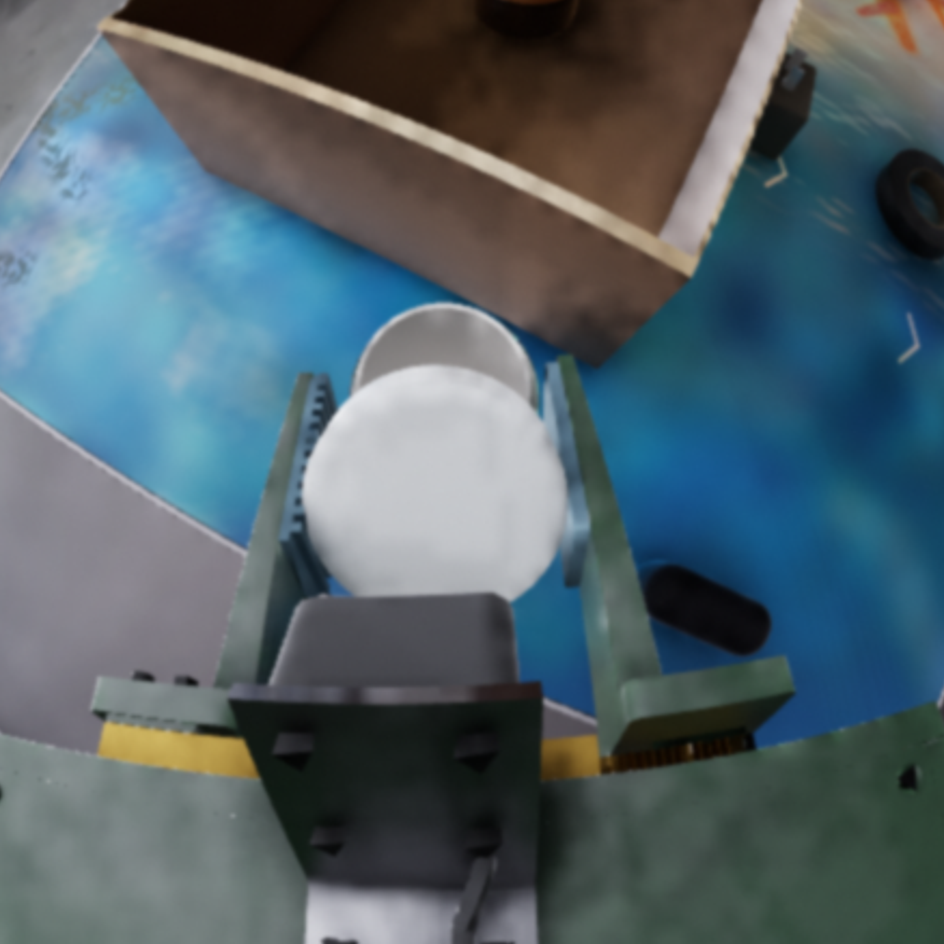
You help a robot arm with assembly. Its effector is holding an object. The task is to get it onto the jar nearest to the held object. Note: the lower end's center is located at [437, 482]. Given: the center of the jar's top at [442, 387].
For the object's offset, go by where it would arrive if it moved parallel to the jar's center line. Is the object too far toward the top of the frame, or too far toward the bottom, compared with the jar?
Too far toward the bottom

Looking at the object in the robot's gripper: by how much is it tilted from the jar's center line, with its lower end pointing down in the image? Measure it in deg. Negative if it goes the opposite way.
-26

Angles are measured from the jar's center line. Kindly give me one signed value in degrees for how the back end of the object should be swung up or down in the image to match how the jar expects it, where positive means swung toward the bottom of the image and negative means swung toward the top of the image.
-26°

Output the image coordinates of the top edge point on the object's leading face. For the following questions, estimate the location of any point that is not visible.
[434, 363]

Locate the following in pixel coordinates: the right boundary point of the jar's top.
[531, 386]

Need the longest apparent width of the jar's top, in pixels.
177

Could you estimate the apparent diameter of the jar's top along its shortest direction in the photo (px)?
172

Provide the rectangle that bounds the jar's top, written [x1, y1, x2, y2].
[354, 303, 529, 476]

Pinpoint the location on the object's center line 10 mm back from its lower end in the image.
[435, 502]

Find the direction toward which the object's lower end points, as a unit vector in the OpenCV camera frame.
[0.04, -0.26, 0.96]

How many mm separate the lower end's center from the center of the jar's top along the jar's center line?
Unclear from nearly end-on: roughly 8 to 24 mm. A side view would settle it.

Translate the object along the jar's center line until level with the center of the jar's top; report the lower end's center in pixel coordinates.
[440, 486]
